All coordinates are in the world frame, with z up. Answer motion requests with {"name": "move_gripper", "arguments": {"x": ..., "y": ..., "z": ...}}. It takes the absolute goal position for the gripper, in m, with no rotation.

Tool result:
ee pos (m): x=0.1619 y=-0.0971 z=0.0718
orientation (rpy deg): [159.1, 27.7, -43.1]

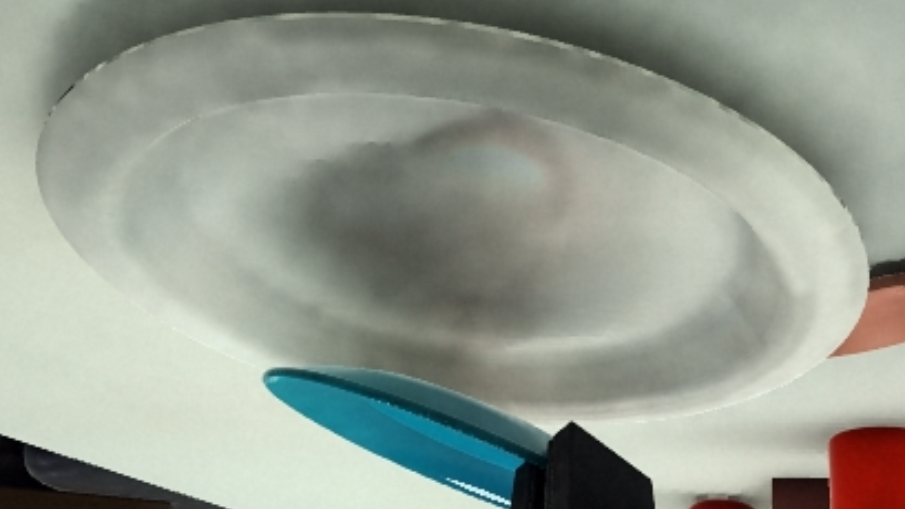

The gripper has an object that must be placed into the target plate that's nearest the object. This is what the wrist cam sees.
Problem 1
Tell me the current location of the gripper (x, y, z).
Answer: x=0.1619 y=-0.0971 z=0.0718
